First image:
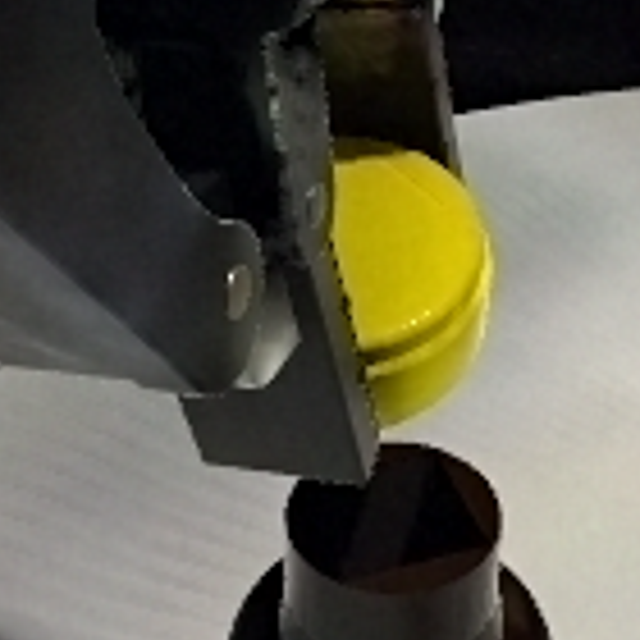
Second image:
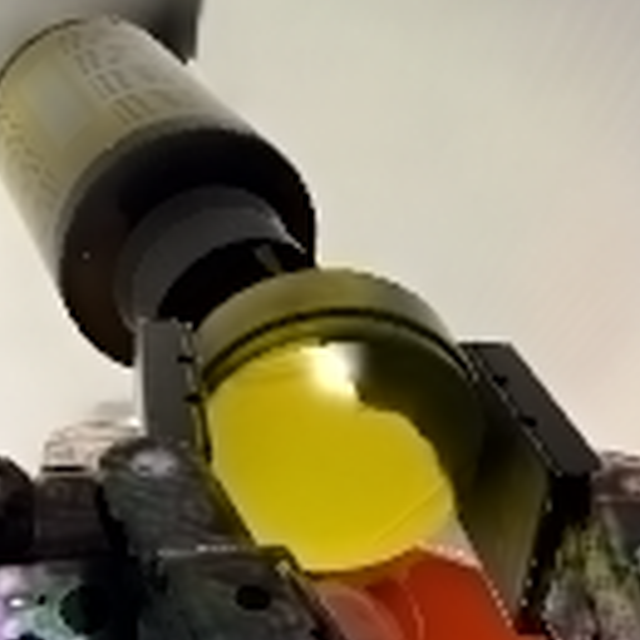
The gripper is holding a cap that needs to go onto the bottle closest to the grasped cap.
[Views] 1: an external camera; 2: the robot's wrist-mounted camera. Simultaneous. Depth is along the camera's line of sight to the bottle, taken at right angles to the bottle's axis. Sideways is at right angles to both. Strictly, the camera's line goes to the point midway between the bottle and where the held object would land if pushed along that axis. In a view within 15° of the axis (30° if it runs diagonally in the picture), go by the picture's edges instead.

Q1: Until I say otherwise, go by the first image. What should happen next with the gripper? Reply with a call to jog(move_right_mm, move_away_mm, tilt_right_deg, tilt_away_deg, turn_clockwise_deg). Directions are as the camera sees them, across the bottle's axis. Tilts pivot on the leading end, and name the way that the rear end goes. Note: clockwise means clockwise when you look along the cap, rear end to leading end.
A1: jog(8.3, 1.3, 2, 15, 0)
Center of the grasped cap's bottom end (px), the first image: [336, 311]
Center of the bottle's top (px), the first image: [393, 511]
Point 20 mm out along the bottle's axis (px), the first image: [396, 395]
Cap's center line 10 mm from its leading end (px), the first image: [333, 258]
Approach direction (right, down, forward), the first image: [-0.02, 0.94, 0.35]
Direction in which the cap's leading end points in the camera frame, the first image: [0.00, 0.81, 0.58]
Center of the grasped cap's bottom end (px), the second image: [314, 395]
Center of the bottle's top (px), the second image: [242, 323]
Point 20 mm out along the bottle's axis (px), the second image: [290, 386]
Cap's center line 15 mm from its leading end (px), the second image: [333, 461]
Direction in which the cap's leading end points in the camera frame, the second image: [0.04, -0.51, 0.86]
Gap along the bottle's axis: 34 mm
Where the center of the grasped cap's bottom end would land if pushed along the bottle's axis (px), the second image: [226, 284]
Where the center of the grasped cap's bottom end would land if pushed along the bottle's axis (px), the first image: [335, 517]
